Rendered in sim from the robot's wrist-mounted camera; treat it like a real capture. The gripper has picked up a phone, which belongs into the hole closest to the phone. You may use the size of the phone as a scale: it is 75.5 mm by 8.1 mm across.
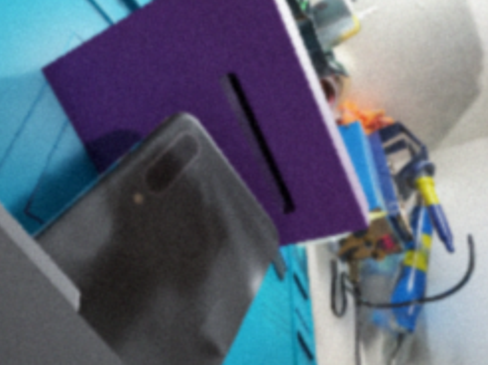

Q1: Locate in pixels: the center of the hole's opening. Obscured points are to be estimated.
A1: (258, 146)
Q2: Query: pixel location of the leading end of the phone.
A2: (232, 175)
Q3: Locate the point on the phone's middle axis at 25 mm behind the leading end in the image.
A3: (205, 212)
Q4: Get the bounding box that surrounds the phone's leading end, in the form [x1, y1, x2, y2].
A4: [183, 113, 277, 230]
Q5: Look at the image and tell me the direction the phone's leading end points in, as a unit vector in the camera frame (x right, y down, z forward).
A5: [0.47, -0.54, 0.70]
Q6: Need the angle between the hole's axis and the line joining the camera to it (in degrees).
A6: 25
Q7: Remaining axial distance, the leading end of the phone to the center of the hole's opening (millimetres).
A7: 23.6 mm
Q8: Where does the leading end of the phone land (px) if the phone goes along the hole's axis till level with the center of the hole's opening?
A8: (246, 155)
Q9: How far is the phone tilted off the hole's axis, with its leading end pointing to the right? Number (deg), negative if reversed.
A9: 9
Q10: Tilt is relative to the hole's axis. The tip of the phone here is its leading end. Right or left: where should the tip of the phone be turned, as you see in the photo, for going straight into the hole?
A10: left
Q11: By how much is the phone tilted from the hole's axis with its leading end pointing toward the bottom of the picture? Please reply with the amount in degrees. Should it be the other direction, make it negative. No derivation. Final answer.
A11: -13
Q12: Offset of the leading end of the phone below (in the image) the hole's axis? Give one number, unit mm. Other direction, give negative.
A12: 5.4
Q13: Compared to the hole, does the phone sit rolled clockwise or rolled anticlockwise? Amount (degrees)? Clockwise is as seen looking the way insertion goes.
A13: 8° anticlockwise
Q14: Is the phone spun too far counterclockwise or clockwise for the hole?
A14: Counterclockwise
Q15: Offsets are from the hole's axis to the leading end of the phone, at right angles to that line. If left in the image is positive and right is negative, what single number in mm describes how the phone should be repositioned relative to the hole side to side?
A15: -6.0 mm
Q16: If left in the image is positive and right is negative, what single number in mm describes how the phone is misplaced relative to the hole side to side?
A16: +6.0 mm
